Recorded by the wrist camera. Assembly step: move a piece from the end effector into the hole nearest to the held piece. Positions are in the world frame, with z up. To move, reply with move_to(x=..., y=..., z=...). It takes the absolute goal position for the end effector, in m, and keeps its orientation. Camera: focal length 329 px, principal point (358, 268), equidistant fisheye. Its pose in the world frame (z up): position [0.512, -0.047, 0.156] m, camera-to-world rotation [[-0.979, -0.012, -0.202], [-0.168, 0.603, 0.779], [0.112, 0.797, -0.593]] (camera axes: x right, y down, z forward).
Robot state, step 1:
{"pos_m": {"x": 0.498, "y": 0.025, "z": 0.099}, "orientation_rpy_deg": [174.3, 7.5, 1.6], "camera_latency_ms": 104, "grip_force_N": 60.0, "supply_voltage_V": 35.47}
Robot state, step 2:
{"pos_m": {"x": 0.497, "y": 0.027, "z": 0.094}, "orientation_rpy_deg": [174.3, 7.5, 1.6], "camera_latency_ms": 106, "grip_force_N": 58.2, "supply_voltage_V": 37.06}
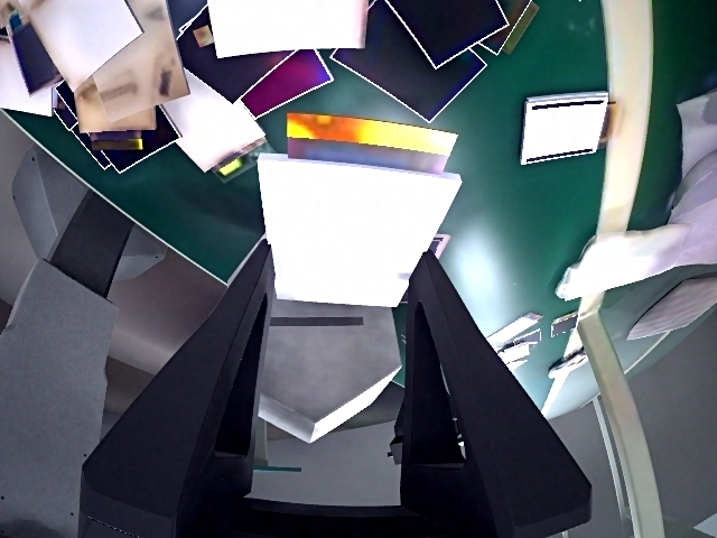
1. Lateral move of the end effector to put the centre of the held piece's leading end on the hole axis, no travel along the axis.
move_to(x=0.506, y=0.027, z=0.092)
